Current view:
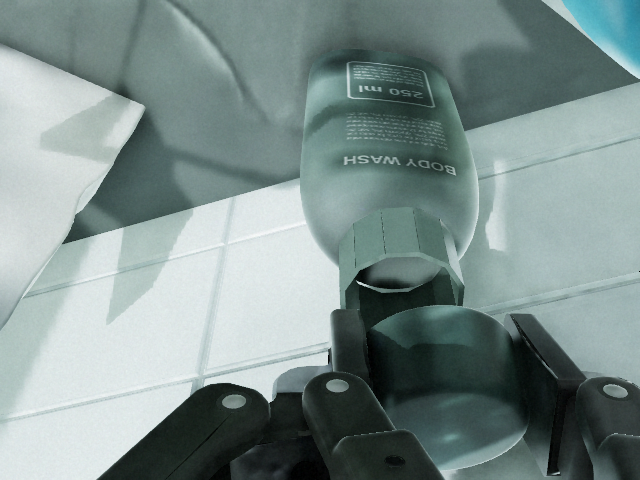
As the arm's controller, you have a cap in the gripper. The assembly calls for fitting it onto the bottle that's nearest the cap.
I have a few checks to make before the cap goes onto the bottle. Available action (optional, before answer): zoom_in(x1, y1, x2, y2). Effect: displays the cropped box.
zoom_in(250, 180, 550, 480)
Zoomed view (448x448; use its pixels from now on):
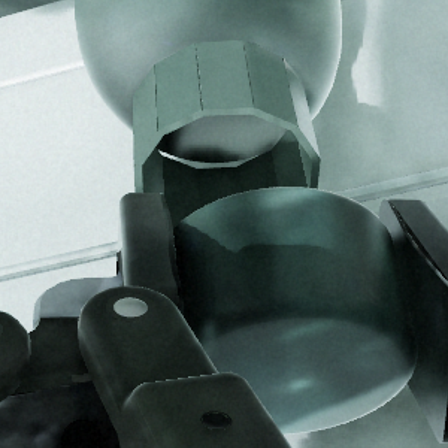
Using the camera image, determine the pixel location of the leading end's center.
(272, 252)
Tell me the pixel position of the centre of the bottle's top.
(226, 180)
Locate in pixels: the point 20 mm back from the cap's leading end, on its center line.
(290, 359)
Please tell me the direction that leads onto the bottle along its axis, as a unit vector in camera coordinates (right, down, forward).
[0.01, -0.61, 0.79]
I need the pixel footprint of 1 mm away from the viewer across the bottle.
4.2
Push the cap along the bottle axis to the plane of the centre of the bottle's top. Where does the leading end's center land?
(261, 187)
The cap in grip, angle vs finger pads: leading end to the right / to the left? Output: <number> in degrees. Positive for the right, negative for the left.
0
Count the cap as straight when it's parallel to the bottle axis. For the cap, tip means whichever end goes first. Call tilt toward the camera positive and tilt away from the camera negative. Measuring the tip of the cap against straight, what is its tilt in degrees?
+5°
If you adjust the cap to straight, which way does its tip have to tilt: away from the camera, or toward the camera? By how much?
Away from the camera, 5 degrees
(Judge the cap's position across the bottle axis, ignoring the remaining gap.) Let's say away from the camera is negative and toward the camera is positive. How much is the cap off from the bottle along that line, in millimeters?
-2.9 mm
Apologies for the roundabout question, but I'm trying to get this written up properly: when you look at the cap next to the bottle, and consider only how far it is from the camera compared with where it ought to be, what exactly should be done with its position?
Move it closer to the camera
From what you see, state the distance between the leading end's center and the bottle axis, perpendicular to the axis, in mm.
6.6 mm
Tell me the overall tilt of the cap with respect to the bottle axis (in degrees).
5 degrees
